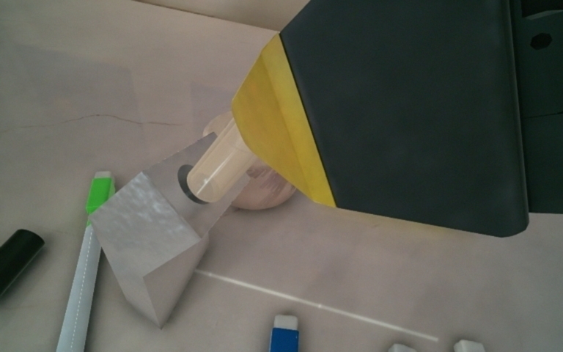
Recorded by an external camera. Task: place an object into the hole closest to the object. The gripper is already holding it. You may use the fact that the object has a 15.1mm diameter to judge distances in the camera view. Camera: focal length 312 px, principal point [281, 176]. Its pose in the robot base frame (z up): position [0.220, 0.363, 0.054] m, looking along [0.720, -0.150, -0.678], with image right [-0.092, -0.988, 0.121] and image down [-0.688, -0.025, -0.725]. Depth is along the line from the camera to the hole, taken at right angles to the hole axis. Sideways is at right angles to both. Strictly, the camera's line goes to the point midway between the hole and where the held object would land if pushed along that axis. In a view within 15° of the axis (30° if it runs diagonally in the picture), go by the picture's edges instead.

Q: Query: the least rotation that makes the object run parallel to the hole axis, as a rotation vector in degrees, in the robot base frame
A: [13, 0, 0]
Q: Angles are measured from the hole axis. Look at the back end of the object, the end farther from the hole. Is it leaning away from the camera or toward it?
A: Toward it
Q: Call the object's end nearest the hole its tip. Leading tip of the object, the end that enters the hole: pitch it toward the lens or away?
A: Toward the lens
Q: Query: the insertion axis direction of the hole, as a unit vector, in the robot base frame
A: [0.00, 0.70, -0.72]
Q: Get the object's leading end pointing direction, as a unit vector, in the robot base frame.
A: [0.01, 0.53, -0.85]
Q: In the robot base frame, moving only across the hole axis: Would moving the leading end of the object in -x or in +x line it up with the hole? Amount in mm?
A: 1.2 mm +x
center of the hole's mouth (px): [196, 184]
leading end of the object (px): [205, 185]
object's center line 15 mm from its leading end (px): [226, 160]
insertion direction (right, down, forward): [-0.78, 0.50, 0.38]
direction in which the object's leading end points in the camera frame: [-0.62, 0.60, 0.50]
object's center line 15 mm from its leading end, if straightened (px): [234, 165]
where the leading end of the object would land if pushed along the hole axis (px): [200, 189]
